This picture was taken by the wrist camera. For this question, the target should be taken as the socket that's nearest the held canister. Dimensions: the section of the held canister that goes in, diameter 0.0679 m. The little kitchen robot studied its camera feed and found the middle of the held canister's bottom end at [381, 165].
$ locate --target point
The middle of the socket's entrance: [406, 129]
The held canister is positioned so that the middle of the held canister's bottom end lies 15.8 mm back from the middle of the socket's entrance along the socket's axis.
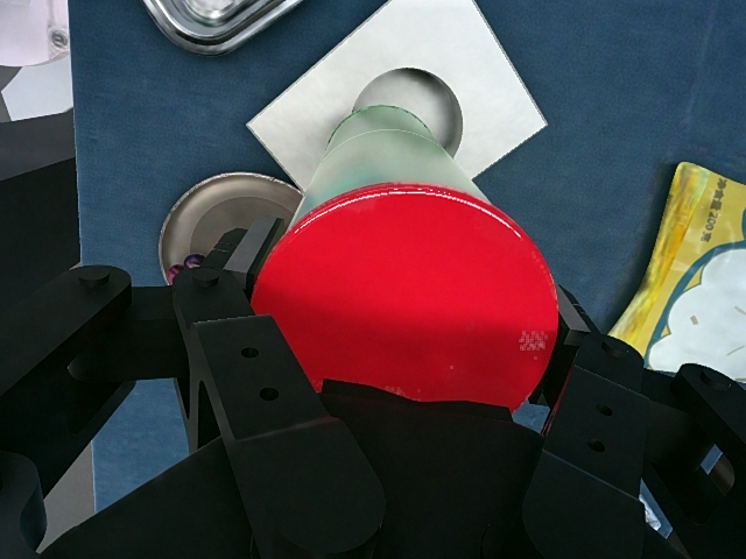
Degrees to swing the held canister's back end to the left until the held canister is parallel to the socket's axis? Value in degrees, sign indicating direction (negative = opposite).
0.0

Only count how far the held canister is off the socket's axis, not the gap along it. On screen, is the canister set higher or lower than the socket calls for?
lower

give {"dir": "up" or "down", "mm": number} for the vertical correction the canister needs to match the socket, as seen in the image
{"dir": "up", "mm": 18}

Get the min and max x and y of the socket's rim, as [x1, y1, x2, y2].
[349, 67, 463, 185]

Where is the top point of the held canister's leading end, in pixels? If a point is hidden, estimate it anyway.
[382, 104]

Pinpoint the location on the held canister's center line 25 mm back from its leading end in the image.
[382, 174]

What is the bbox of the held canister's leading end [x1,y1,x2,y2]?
[324, 104, 438, 220]

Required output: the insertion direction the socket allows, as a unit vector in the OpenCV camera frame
[-0.01, -0.41, 0.91]

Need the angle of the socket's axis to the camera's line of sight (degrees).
8.1

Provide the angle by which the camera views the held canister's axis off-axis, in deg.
11.0

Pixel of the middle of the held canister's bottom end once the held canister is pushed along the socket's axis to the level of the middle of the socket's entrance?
[381, 160]
